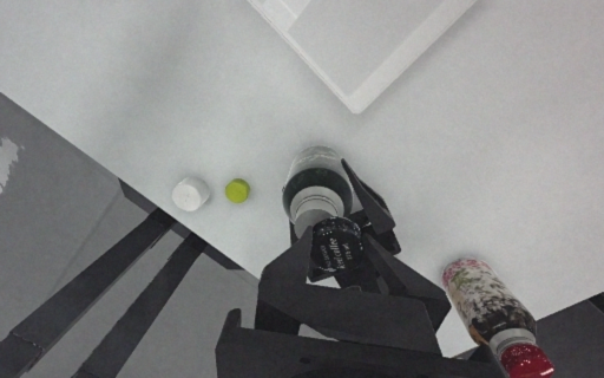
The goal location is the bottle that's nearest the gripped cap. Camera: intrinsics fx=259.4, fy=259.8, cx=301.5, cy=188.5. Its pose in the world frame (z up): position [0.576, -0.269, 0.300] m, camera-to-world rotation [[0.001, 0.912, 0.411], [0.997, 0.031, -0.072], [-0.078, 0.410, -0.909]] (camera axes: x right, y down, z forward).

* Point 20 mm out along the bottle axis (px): (315, 244)

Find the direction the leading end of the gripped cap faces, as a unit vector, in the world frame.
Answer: [-0.04, -0.02, -1.00]
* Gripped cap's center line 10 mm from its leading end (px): (335, 245)

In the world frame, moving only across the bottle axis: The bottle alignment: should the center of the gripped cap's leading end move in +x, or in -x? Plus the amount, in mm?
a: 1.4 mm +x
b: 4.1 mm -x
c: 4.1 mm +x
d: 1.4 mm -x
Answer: b
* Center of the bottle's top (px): (316, 228)
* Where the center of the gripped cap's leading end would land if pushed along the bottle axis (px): (334, 233)
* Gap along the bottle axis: 4.3 mm

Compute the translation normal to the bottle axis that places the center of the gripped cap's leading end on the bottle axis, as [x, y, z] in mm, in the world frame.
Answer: [-4.1, -14.4, 0.0]

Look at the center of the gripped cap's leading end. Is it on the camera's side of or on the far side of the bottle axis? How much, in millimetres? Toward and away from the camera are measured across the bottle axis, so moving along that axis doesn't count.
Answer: 4.7 mm to the far side

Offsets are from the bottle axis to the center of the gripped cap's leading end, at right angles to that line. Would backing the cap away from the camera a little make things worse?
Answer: Yes
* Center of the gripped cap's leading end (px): (335, 237)

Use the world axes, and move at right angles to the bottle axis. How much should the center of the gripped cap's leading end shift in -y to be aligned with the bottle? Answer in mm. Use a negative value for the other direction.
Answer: 14.4
